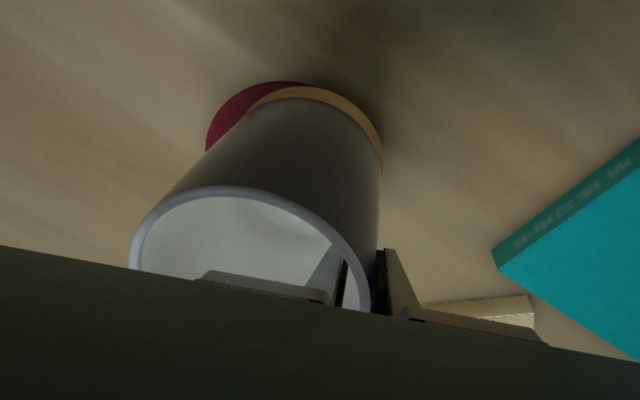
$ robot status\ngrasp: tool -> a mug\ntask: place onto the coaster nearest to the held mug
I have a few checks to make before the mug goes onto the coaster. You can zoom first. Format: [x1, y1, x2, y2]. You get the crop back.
[100, 0, 460, 360]
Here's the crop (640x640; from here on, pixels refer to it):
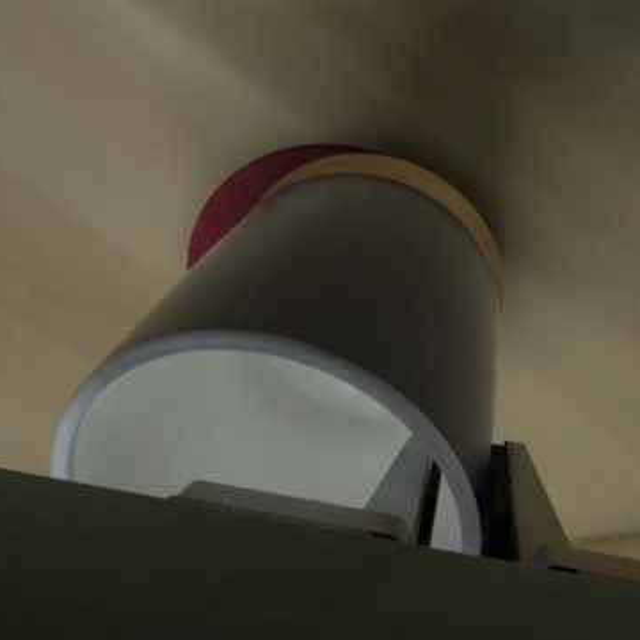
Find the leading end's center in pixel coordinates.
(368, 286)
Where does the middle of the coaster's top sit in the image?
(335, 294)
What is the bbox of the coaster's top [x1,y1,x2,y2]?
[188, 148, 488, 413]
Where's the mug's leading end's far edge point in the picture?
(337, 392)
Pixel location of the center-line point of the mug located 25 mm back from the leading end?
(349, 327)
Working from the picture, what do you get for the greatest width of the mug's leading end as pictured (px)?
270 px
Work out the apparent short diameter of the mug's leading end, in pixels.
239 px
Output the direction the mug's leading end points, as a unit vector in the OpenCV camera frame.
[0.17, -0.49, 0.85]
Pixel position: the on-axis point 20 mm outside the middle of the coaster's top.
(324, 330)
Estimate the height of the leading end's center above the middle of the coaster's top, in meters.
0.0058 m
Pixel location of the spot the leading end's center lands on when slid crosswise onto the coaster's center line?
(332, 304)
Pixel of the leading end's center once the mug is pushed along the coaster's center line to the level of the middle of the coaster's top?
(370, 276)
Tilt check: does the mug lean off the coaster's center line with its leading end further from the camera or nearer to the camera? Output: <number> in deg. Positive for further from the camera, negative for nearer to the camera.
3
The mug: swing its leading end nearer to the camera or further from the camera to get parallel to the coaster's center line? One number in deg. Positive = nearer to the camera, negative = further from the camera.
3
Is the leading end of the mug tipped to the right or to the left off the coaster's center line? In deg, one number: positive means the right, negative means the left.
5
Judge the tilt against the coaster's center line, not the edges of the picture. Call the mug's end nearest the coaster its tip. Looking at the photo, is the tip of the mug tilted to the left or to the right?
To the right.
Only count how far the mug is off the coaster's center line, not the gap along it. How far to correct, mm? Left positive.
8.5 mm
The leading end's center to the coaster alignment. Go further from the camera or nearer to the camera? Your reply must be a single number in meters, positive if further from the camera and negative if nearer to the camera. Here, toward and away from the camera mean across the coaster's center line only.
0.0091
